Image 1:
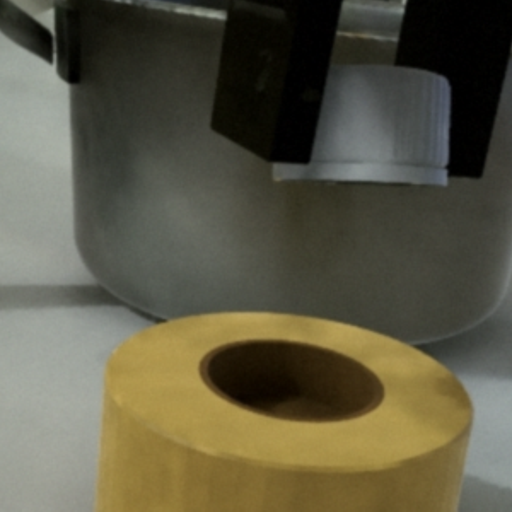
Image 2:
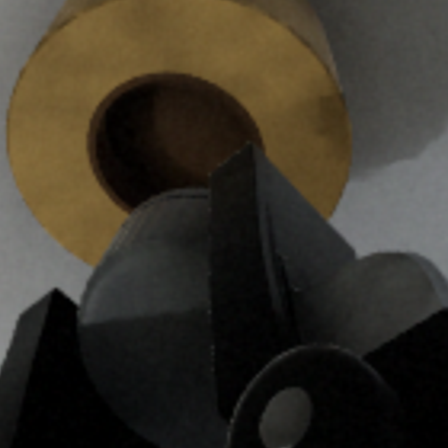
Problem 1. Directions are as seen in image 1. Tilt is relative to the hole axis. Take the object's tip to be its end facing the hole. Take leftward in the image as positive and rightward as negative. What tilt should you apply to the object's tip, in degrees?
5.3°
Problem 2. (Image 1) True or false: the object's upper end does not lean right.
true
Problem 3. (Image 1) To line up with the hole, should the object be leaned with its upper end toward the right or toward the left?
Its upper end should be leaned toward the right.
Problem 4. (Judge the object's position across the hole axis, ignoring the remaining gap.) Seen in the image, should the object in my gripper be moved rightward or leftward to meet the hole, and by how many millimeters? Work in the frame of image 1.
Leftward, 6.7 mm
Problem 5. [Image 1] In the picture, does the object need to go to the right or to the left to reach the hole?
It needs to go to the left.
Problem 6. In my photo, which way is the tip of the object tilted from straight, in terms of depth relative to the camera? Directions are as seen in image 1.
Toward the camera
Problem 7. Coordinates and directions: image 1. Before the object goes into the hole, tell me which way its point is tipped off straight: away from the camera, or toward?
Toward
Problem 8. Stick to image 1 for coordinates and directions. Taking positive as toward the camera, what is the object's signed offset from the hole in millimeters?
+1.2 mm
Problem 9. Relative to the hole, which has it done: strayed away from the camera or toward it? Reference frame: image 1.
toward
